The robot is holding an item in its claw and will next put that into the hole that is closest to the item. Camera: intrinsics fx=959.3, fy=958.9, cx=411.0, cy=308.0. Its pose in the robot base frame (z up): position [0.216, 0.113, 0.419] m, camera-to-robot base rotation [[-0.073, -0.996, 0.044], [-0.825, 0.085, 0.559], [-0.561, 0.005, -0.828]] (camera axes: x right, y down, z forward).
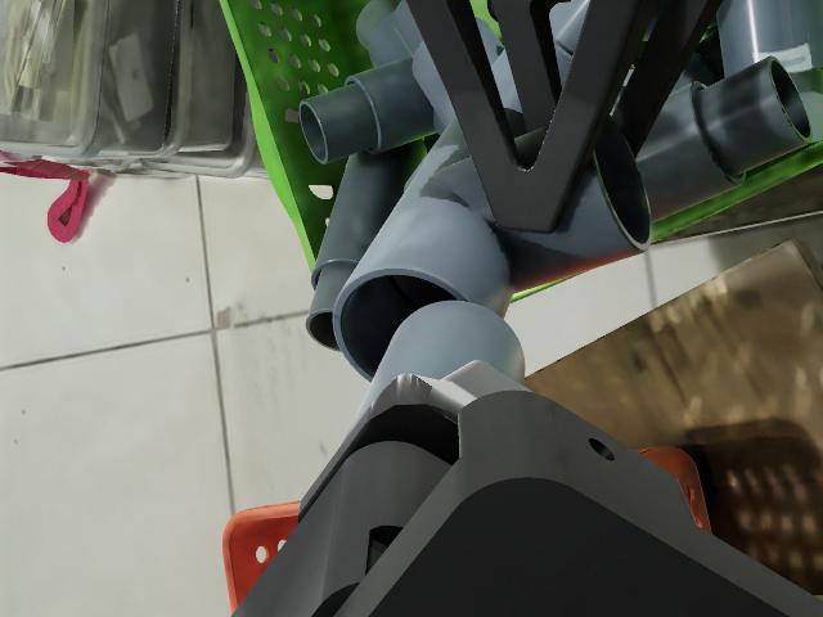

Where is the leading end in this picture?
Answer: (455, 365)
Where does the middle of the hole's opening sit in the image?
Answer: (409, 337)
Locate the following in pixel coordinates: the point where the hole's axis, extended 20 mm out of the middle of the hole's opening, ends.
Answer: (382, 389)
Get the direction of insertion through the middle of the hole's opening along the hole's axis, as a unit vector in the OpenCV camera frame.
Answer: [0.28, -0.54, 0.79]
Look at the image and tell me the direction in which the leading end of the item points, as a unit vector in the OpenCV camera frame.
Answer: [0.15, -0.33, 0.93]
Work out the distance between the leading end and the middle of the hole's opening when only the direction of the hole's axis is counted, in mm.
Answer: 7.2
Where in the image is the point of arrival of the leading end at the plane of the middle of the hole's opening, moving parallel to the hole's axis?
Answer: (463, 346)
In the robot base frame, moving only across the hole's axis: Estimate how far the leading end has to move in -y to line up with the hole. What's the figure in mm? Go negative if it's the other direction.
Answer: -11.7
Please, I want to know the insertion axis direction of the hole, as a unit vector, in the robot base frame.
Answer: [0.56, 0.16, -0.82]
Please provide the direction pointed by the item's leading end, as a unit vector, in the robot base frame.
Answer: [0.35, 0.37, -0.86]
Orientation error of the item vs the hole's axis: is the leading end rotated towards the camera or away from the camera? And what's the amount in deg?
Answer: 16.7 deg away
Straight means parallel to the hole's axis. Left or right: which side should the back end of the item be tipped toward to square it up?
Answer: Left
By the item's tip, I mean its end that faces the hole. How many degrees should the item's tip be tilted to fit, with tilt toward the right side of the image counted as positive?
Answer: 2.0°
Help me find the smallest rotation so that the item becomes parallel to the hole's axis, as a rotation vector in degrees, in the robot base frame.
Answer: [-9, -11, -9]
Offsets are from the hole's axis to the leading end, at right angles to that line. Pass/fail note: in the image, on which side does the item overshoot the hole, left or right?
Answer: Right
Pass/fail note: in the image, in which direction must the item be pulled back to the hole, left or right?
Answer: Left
